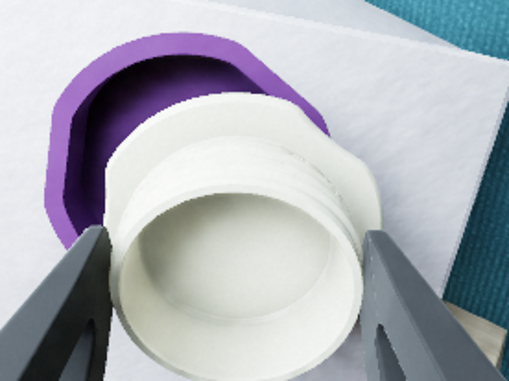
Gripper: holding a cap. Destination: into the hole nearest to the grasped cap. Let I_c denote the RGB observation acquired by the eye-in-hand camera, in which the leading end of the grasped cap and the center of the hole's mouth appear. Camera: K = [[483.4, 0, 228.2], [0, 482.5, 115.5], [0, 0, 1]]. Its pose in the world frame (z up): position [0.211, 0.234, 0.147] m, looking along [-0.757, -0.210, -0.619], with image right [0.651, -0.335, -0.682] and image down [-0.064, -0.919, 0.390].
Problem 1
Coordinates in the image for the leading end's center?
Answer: (237, 225)
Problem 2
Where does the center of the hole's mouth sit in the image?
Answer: (186, 182)
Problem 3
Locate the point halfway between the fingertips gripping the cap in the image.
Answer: (235, 247)
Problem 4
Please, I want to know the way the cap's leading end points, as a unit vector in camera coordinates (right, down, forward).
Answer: [0.03, -0.35, 0.94]
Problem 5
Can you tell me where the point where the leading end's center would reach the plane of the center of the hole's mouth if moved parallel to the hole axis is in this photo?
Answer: (238, 197)
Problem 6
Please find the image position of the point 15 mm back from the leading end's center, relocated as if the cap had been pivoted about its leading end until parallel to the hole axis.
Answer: (235, 260)
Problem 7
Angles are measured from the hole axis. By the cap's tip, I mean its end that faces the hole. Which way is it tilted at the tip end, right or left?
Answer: left
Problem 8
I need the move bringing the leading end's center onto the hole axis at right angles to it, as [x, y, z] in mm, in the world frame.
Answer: [-8.3, 7.9, 7.9]
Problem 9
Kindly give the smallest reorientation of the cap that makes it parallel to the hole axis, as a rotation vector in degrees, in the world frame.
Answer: [-5, 2, 5]
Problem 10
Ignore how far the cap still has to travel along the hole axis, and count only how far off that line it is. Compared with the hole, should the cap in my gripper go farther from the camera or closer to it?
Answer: It should go closer to the camera.
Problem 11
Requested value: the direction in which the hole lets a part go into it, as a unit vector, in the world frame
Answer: [-0.69, 0.00, -0.72]
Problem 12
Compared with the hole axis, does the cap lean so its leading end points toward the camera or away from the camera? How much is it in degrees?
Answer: 7° toward
